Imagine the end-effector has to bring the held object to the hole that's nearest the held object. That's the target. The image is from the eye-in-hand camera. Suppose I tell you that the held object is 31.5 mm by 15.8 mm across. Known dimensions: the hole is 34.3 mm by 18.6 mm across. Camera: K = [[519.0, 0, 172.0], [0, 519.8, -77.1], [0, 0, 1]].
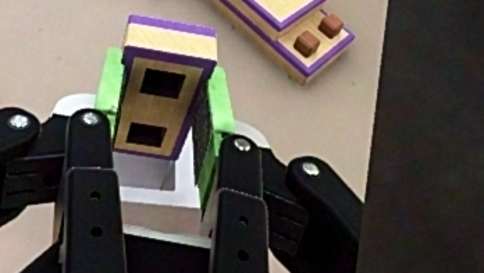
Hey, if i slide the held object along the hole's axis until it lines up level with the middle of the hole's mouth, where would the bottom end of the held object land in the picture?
[128, 183]

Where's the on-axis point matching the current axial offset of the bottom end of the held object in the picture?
[153, 123]

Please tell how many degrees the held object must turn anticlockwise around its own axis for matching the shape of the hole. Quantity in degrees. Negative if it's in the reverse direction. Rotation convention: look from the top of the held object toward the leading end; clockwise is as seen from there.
+3

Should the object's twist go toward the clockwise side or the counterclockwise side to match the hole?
counterclockwise

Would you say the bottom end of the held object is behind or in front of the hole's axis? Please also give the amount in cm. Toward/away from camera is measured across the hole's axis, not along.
In front, 0.85 cm

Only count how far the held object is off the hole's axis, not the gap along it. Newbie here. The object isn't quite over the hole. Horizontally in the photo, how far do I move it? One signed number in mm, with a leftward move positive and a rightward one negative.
-3.1 mm

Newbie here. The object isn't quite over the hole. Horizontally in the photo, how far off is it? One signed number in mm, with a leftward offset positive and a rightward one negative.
+3.1 mm

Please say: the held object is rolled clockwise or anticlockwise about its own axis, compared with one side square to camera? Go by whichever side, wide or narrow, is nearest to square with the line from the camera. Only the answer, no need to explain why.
Anticlockwise

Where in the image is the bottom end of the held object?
[141, 139]

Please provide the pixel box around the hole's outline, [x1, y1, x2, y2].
[100, 145, 175, 191]

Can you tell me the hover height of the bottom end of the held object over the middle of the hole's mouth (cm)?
3.70 cm

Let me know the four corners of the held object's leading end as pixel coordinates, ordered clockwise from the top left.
[105, 116], [178, 127], [177, 163], [100, 151]

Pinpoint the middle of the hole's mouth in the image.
[139, 168]
